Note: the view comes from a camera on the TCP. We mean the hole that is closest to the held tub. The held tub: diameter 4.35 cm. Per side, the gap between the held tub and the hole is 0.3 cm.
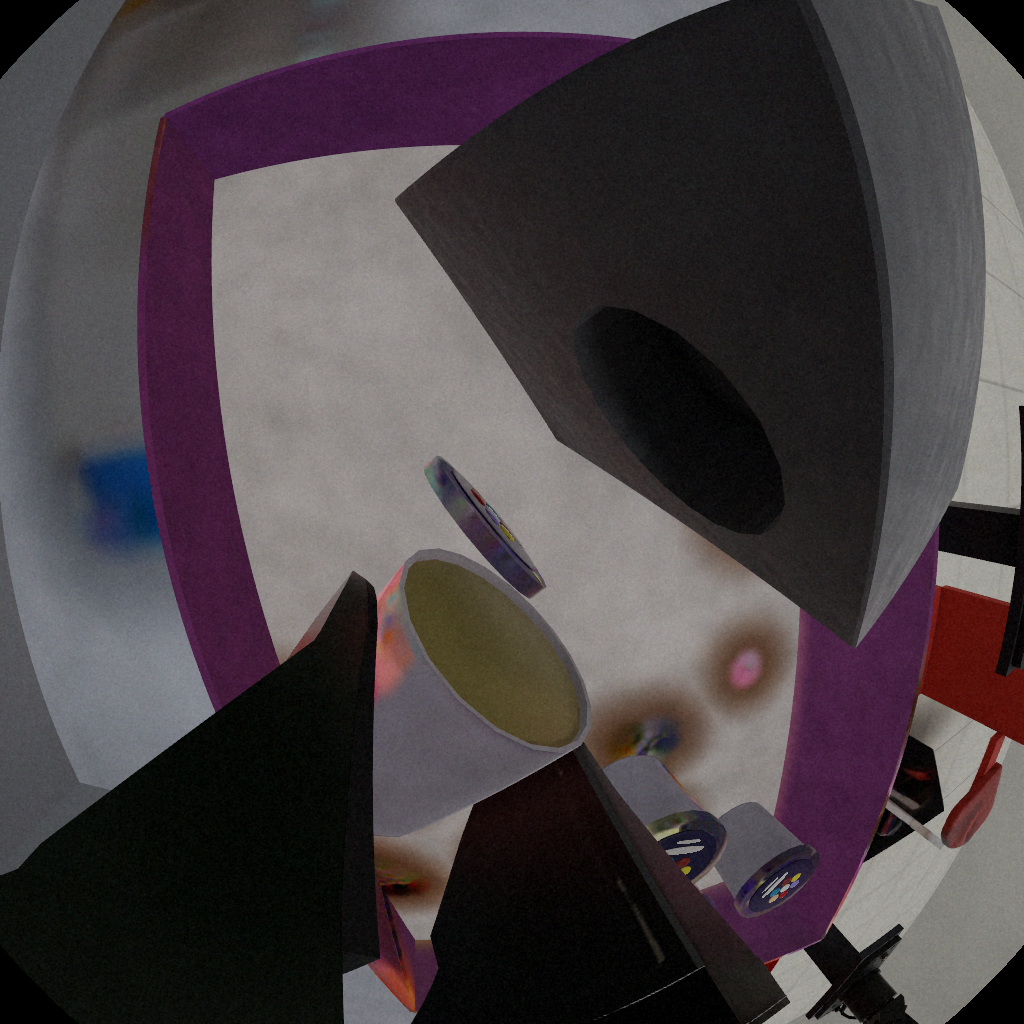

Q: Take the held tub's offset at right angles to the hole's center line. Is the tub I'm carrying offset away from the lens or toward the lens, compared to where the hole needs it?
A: It's offset away from the lens.

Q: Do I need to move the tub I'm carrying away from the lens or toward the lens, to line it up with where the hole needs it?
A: I need to move it toward the lens.

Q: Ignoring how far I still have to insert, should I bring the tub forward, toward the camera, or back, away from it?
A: I should bring it forward.

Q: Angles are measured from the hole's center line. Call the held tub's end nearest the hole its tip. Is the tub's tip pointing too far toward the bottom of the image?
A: No

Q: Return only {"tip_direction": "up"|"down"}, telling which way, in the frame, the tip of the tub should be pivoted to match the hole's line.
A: {"tip_direction": "down"}

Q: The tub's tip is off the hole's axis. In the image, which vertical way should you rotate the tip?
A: Down

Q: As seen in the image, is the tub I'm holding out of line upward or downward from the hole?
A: downward

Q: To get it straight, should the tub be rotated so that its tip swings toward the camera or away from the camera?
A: Away from the camera

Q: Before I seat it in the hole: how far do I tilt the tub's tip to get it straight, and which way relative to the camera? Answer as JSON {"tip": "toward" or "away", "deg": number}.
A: {"tip": "away", "deg": 17}

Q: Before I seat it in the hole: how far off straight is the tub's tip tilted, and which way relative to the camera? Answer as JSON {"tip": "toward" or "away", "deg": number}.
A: {"tip": "toward", "deg": 17}
